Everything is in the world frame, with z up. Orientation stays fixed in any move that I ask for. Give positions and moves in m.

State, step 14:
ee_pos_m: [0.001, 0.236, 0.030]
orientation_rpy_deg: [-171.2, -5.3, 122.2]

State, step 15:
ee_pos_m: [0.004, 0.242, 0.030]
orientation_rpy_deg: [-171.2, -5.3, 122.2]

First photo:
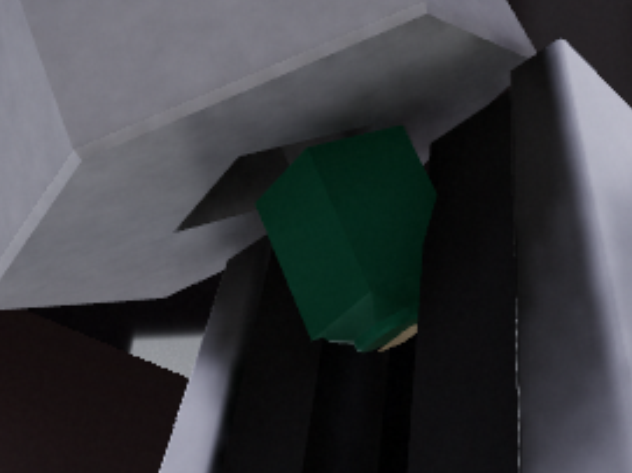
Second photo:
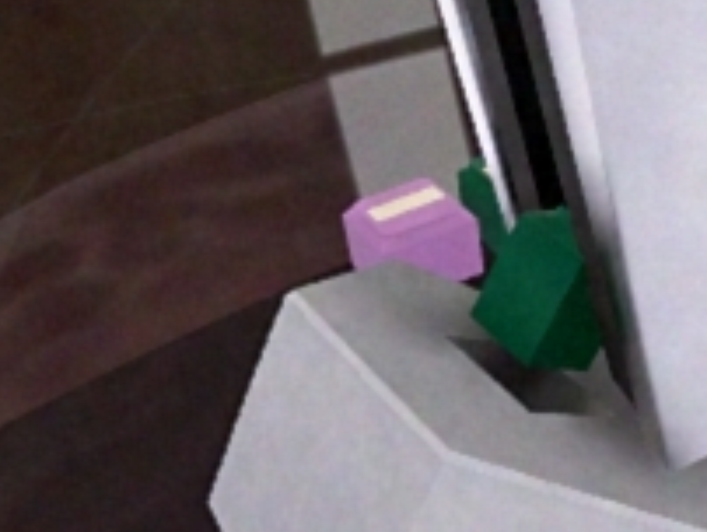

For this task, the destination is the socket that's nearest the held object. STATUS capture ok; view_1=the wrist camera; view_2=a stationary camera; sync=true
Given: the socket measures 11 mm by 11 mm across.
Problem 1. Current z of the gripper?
0.030
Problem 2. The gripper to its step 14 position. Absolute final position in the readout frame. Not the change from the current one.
[0.001, 0.236, 0.030]
